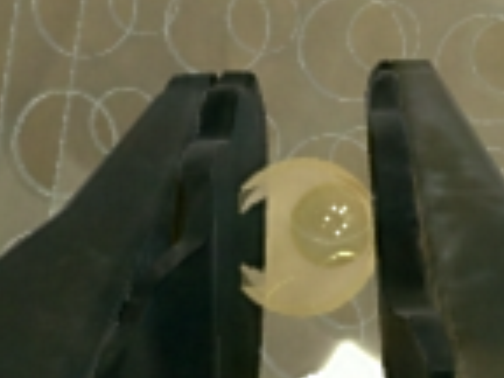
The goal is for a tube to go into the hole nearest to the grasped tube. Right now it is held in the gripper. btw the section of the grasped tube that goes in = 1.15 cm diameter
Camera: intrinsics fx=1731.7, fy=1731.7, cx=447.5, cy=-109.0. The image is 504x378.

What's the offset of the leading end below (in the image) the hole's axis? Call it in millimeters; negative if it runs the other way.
+1.8
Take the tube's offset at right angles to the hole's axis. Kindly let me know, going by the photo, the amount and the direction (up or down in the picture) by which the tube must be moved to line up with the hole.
Up, 1.8 mm
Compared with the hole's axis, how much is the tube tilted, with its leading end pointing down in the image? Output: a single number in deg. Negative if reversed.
+8
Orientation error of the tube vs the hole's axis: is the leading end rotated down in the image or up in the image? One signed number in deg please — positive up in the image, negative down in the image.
-8
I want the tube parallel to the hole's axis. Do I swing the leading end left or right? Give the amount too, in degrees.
Right, 9 degrees
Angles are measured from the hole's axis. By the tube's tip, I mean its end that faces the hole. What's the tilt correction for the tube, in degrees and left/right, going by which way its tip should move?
9° right
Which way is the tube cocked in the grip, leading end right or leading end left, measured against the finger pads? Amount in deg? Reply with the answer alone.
0 degrees
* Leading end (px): (332, 224)
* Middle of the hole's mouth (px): (330, 188)
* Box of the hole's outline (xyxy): [279, 136, 381, 241]
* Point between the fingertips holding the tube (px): (301, 36)
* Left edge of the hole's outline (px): (278, 188)
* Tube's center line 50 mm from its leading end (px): (316, 231)
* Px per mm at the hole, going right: 7.6
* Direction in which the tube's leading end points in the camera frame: [-0.03, 0.18, 0.98]
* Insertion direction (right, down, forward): [0.12, 0.03, 0.99]
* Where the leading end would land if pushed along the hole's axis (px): (358, 203)
